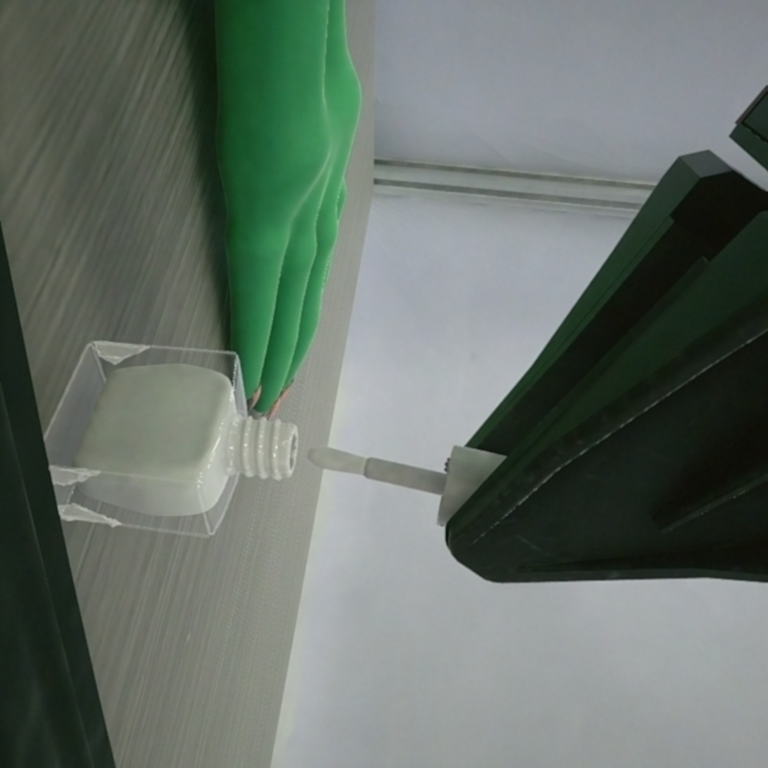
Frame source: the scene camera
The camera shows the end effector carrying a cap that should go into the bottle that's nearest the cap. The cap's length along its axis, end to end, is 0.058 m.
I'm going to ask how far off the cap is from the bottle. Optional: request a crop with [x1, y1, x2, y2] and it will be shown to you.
[260, 360, 460, 560]
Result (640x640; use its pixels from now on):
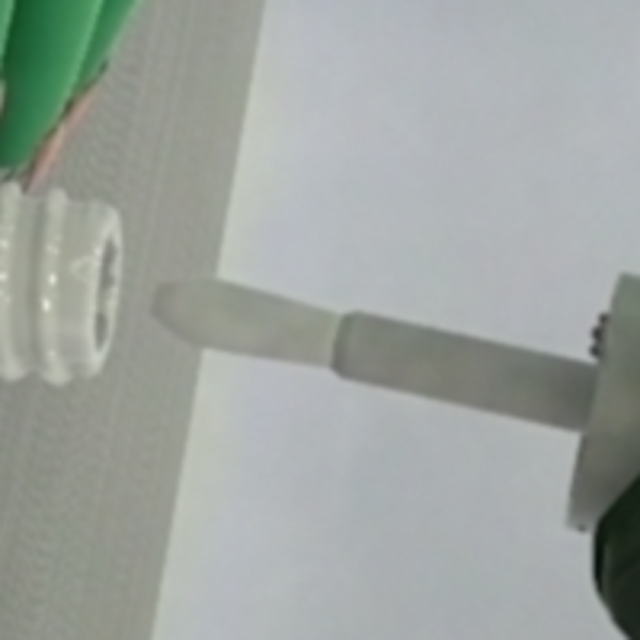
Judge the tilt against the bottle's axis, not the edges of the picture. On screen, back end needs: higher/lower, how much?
Higher, 7°
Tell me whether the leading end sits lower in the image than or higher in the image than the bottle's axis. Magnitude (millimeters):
0 mm
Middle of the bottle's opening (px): [107, 291]
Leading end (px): [155, 300]
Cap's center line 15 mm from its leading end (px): [395, 354]
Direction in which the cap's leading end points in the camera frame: [-0.97, -0.21, 0.07]
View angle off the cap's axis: 82°
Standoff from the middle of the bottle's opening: 3 mm
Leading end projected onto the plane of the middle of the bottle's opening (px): [107, 295]
